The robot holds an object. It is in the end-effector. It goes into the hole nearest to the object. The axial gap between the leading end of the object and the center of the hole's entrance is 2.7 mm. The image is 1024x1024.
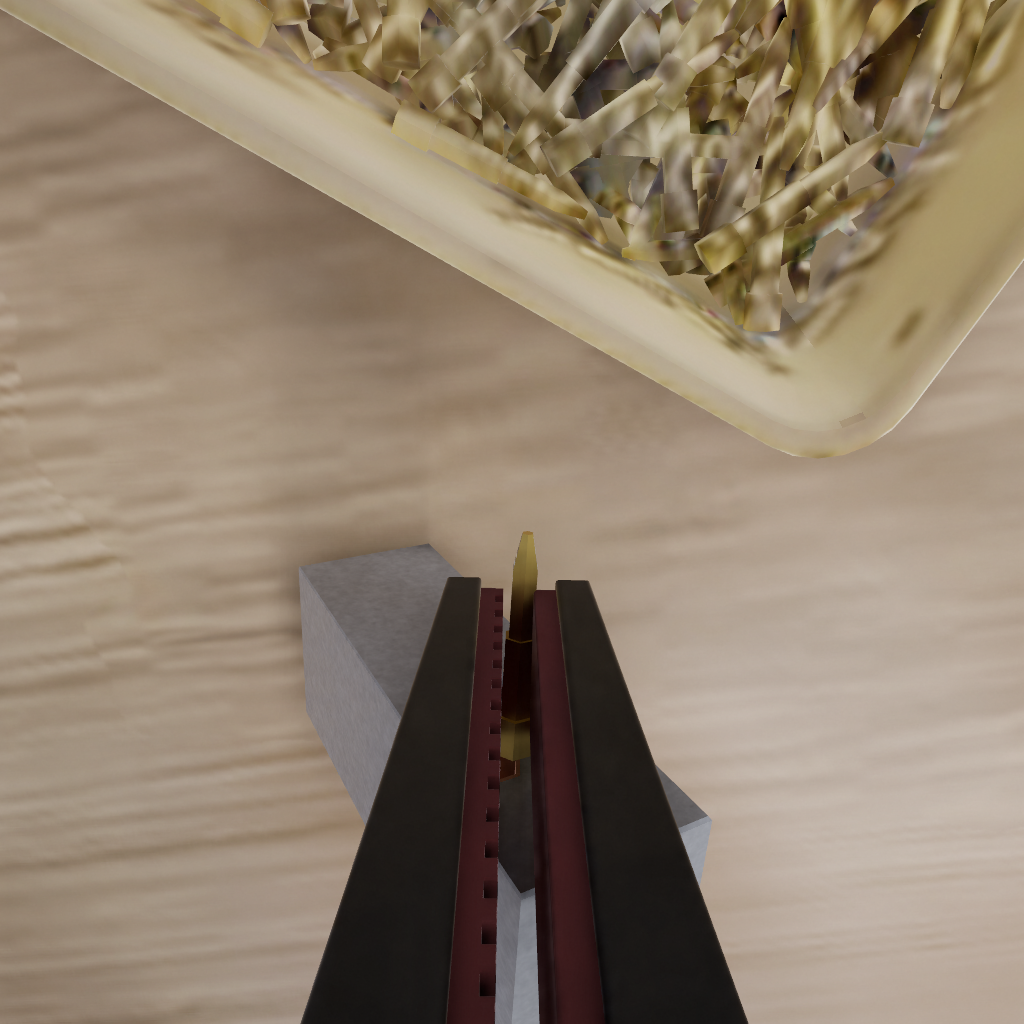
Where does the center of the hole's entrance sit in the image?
(494, 764)
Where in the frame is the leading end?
(512, 748)
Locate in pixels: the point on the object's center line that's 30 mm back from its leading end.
(526, 554)
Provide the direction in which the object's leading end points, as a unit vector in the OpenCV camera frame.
[-0.06, 0.95, 0.30]
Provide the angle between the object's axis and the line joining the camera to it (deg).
56 degrees
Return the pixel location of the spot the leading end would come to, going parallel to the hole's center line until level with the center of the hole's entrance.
(511, 763)
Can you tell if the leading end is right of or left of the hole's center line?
Right
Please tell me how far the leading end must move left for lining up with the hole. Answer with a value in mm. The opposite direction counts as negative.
2.6
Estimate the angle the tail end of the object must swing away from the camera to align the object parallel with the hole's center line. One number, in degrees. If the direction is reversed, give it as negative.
-5
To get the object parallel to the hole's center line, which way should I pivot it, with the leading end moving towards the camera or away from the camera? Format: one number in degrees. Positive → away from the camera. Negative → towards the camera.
5
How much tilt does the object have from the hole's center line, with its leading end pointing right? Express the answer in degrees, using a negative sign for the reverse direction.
0
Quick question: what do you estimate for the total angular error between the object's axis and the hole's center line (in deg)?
5 degrees
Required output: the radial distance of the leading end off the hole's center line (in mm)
2.6 mm
